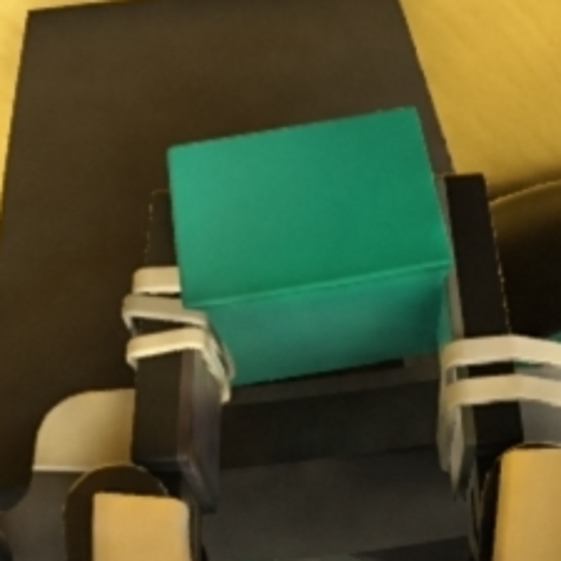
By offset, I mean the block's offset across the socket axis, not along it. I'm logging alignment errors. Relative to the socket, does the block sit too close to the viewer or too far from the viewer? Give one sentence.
It sits too close to the viewer.
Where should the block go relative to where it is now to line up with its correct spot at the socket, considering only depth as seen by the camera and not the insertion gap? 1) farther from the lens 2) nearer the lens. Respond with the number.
1
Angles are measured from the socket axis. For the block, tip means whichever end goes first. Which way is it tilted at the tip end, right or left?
right
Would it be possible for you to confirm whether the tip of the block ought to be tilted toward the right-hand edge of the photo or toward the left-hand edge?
It ought to be tilted toward the left-hand edge.
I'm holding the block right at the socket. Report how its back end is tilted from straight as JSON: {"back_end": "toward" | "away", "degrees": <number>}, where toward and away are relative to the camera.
{"back_end": "toward", "degrees": 15}
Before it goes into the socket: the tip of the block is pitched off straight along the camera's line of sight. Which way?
Away from the lens
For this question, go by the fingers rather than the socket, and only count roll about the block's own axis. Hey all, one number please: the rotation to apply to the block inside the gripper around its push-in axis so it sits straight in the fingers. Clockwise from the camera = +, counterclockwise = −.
6°
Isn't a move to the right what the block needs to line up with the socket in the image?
No
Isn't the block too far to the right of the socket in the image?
Yes
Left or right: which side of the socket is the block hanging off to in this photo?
right
